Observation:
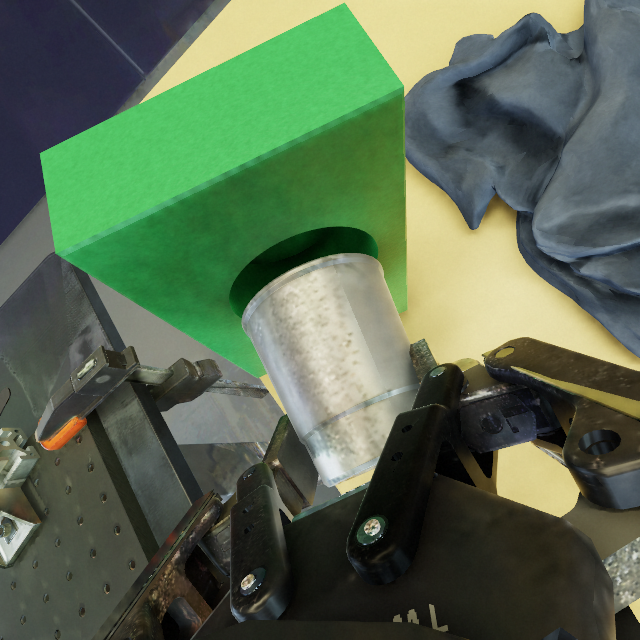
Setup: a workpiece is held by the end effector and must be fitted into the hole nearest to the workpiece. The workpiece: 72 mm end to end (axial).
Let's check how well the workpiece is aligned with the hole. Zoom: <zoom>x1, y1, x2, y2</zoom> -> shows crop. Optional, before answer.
<zoom>160, 110, 520, 470</zoom>
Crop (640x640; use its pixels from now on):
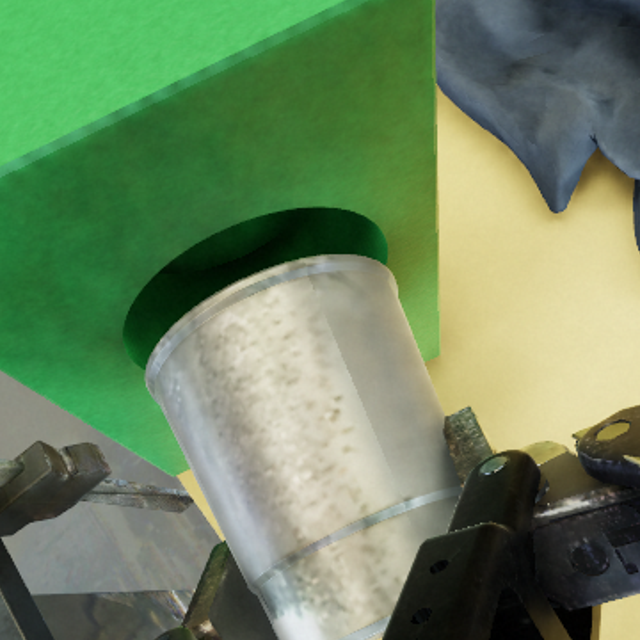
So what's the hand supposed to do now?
Shift the workpiece 5 mm closer to the camera. Then push it straight in.
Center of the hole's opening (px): [260, 305]
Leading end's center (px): [273, 338]
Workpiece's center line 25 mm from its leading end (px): [314, 428]
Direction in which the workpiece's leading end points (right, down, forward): [-0.38, -0.85, 0.37]
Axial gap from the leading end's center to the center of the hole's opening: 7 mm
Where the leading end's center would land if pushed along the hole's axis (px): [262, 314]
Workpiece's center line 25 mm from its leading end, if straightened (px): [312, 428]
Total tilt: 1.4°
